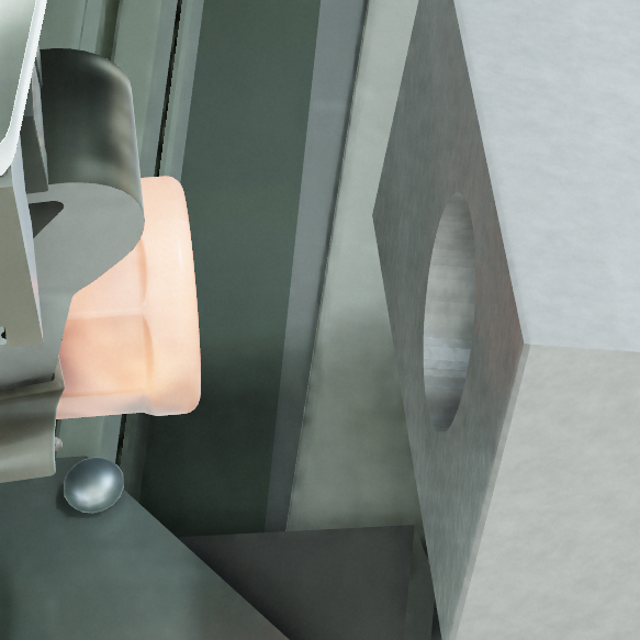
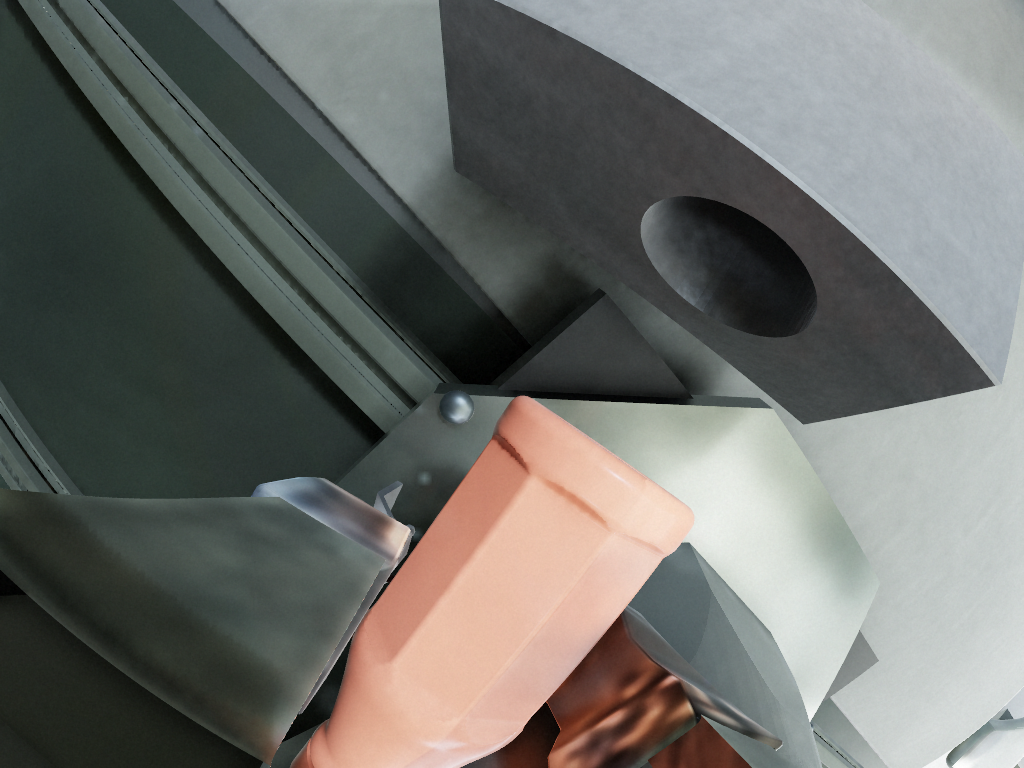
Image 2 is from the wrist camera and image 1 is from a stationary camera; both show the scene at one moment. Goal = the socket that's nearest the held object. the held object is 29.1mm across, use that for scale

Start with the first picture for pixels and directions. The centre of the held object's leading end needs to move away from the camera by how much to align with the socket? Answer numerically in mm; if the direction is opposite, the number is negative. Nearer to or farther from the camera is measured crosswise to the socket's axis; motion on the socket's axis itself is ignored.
0.0
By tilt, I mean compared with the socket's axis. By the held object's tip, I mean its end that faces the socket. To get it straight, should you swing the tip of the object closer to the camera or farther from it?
farther
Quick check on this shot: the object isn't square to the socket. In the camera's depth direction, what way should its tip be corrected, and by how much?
Away from the camera, 5°
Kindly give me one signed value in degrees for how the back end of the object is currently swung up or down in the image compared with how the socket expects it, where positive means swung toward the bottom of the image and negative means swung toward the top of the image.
+9°
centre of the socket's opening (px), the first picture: [448, 313]
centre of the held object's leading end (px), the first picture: [190, 293]
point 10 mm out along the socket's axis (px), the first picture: [369, 307]
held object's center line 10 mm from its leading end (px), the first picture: [108, 300]
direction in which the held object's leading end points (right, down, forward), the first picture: [0.99, -0.08, 0.15]
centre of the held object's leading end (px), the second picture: [610, 452]
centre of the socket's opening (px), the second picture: [725, 272]
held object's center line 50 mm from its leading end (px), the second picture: [410, 713]
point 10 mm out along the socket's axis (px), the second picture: [694, 322]
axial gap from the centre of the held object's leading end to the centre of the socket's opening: 32.2 mm
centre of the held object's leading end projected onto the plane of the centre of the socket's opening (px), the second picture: [725, 272]
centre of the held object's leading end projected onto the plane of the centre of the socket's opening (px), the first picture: [448, 312]
